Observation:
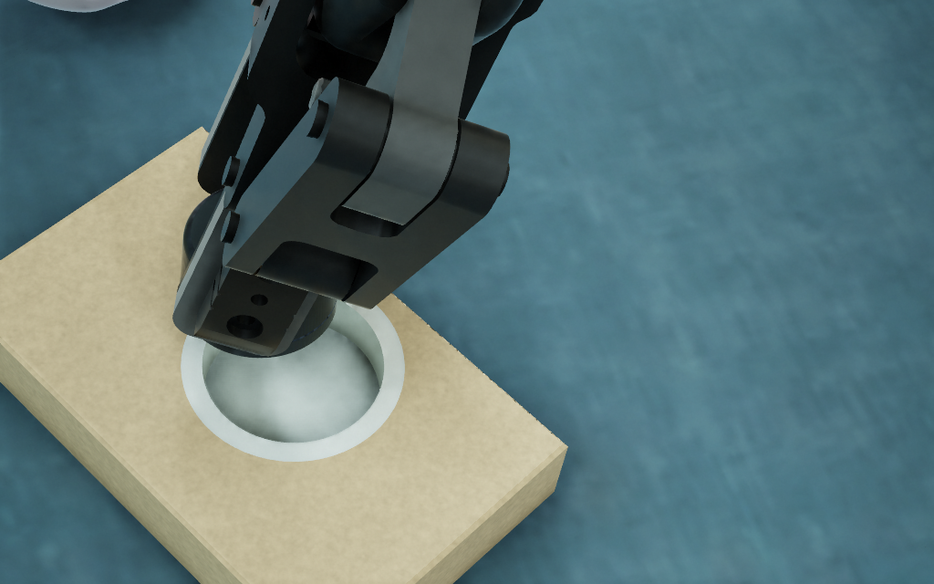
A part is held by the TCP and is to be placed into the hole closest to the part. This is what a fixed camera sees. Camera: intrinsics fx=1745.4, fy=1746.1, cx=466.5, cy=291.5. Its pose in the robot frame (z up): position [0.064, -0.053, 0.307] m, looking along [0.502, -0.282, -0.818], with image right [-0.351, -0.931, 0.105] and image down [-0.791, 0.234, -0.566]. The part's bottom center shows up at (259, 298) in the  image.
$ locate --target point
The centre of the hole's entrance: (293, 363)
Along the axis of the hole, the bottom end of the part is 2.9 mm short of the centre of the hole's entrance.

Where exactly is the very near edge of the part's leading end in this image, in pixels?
(256, 359)
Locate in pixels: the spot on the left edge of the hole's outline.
(202, 361)
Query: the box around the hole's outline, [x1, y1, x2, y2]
[202, 289, 384, 442]
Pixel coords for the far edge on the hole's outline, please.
(295, 289)
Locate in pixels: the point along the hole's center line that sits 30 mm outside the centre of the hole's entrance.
(297, 275)
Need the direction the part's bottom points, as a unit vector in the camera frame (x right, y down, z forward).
[-0.11, 0.65, 0.75]
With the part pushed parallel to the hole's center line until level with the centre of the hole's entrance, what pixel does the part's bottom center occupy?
(259, 306)
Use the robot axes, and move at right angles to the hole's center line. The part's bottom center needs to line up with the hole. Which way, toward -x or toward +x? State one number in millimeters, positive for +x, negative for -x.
-15
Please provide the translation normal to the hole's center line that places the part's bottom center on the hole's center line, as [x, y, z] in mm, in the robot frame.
[-14.6, -2.6, 0.0]
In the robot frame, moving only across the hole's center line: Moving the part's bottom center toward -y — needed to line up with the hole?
Yes
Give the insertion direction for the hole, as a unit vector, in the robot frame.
[0.00, 0.00, -1.00]
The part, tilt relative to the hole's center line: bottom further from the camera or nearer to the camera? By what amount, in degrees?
Nearer, 6°
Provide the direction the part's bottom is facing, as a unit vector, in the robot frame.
[-0.10, 0.04, -0.99]
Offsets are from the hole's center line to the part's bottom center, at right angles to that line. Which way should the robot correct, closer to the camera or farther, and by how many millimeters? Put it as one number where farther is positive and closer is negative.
-13 mm
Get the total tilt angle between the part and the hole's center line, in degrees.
6°
